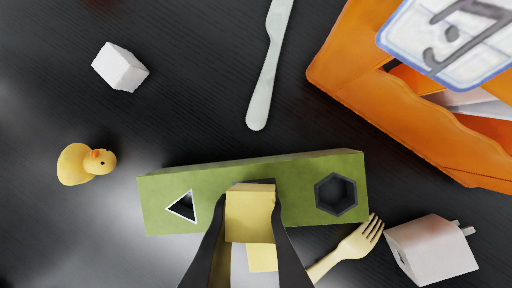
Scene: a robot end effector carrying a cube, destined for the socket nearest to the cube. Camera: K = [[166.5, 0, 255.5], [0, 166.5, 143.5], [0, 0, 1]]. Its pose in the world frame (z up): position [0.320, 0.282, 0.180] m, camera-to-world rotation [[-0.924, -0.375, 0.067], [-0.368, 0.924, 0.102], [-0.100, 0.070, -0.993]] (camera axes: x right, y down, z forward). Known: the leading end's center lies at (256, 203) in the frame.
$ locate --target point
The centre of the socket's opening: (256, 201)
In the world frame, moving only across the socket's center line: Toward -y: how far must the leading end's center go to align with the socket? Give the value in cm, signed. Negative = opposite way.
0.0

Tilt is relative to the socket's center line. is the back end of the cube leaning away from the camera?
no

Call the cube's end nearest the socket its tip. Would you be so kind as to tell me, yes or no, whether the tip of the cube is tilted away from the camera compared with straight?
Yes

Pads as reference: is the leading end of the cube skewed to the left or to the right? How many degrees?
0°

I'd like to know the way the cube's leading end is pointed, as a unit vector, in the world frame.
[-0.06, 0.14, -0.99]

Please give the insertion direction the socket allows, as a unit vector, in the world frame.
[0.00, 0.00, -1.00]

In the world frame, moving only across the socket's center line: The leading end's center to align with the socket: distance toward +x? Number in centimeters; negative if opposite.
0.0

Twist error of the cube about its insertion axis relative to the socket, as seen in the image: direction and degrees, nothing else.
clockwise 7°

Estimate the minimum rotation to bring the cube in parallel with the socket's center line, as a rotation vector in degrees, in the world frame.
[-8, -3, 0]

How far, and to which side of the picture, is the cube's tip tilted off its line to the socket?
2° to the right

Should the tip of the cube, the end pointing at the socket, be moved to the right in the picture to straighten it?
No

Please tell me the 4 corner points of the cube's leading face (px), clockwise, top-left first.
(236, 182), (275, 184), (275, 224), (236, 221)

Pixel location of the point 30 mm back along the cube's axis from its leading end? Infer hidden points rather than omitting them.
(251, 214)

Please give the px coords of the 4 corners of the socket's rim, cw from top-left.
(234, 184), (273, 180), (278, 218), (239, 221)

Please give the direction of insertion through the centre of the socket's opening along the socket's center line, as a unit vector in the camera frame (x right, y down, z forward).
[0.10, -0.07, 0.99]

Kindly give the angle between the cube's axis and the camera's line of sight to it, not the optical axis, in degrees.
16°

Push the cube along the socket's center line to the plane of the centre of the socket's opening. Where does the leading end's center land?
(256, 201)
